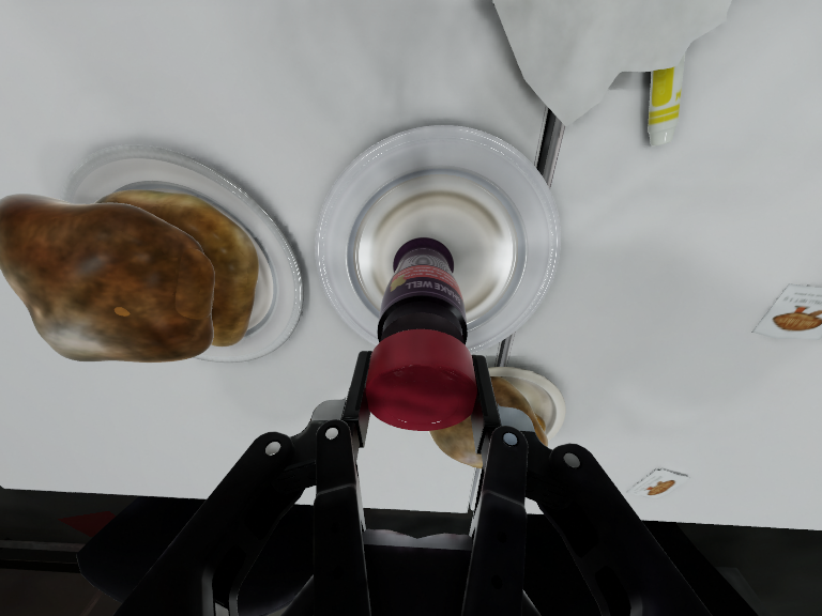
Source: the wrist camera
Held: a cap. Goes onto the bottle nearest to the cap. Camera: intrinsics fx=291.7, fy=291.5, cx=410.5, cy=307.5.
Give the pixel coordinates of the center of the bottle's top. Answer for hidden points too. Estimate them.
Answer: [421, 349]
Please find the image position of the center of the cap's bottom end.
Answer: [421, 365]
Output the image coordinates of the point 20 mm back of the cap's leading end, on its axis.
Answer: [420, 402]
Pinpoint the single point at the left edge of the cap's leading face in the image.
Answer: [370, 364]
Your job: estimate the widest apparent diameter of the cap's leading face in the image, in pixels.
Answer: 103 px
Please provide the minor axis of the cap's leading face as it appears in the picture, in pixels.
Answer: 67 px
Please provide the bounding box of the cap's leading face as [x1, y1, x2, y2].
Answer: [370, 328, 472, 395]
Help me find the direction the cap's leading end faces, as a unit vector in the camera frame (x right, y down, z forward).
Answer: [0.03, -0.63, 0.78]
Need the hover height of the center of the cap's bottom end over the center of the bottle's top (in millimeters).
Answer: 6.6 mm
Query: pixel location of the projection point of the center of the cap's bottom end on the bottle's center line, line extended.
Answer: [421, 357]
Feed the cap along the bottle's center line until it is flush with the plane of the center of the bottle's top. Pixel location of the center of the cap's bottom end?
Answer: [421, 356]
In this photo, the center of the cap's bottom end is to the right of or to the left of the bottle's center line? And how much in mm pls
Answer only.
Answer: Left, 0.3 mm
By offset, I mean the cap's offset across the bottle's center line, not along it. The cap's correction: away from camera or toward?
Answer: Toward the camera.
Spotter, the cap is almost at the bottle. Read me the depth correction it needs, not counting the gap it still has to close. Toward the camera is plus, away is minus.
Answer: +5.1 mm
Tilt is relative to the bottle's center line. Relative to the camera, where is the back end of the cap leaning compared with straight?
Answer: Away from the camera
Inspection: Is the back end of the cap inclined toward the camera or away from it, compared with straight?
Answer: The back end is inclined 9° away from the camera.
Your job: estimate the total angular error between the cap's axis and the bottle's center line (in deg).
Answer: 9°
